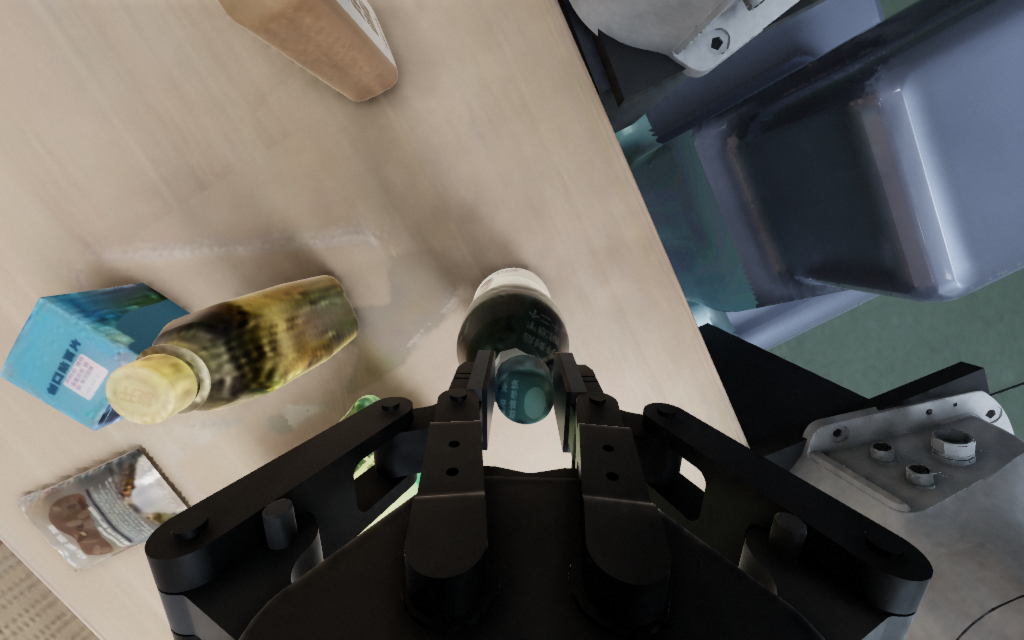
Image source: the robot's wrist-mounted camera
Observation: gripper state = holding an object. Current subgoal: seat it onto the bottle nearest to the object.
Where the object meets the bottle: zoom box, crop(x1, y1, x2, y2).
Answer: crop(470, 320, 580, 430)
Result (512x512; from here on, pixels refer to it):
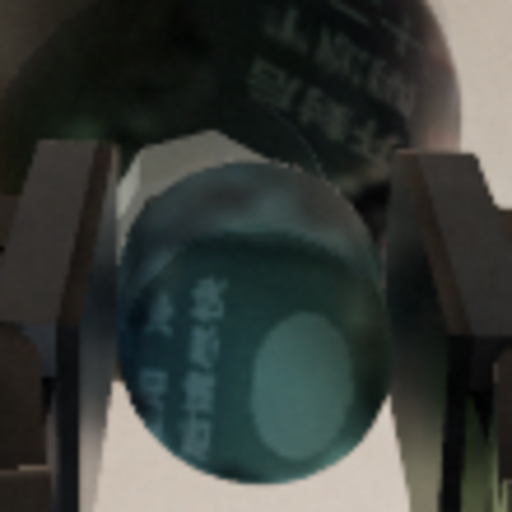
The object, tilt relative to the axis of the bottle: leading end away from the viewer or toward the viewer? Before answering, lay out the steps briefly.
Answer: If it were straight, the object would be seen about 22° from end-on
It's seen about 27° from end-on
Its back end leans 27 - 22 = 5° away from the viewer, so its leading end points toward the viewer
So: toward
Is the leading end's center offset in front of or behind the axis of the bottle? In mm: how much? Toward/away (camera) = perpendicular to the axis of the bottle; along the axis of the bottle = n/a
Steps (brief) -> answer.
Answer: Leading end at [250, 283], bottle at [201, 263]
Gap along the axis ≈ 13.9 mm
Pushed straight on, it lands at [246, 227]
Its miss has a component of 32.8 px toward the viewer
Scale that way ≈ 9.68 px/mm
Offset = 32.8 / 9.68 = 3.4 mm
So: in front, 3.4 mm
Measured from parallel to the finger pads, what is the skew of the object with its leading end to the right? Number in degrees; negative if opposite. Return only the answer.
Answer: -1
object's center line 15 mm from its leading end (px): [256, 366]
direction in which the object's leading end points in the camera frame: [0.00, -0.30, 0.95]
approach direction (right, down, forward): [0.00, -0.23, 0.97]
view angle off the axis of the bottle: 22°
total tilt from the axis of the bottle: 4°
